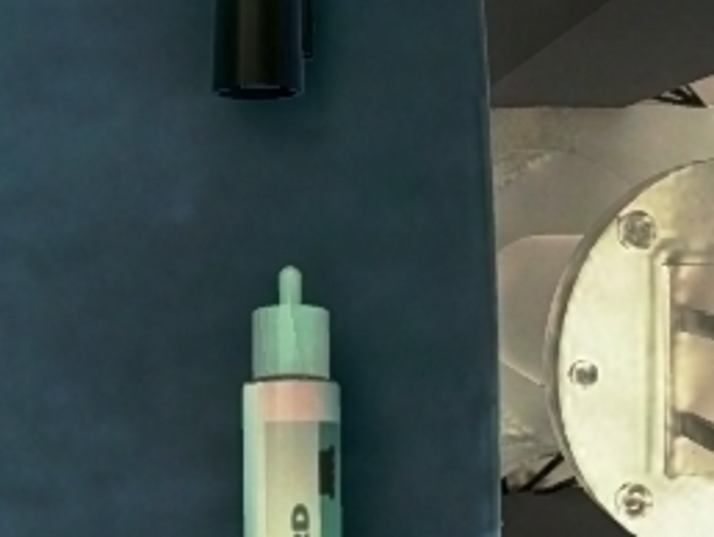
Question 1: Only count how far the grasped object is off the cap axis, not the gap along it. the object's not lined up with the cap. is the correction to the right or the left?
to the left

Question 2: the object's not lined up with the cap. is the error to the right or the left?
to the right

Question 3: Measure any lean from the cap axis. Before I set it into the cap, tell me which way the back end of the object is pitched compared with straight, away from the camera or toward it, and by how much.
Toward the camera by 15°

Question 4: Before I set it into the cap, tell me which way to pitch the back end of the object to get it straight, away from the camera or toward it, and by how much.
Away from the camera by 15°
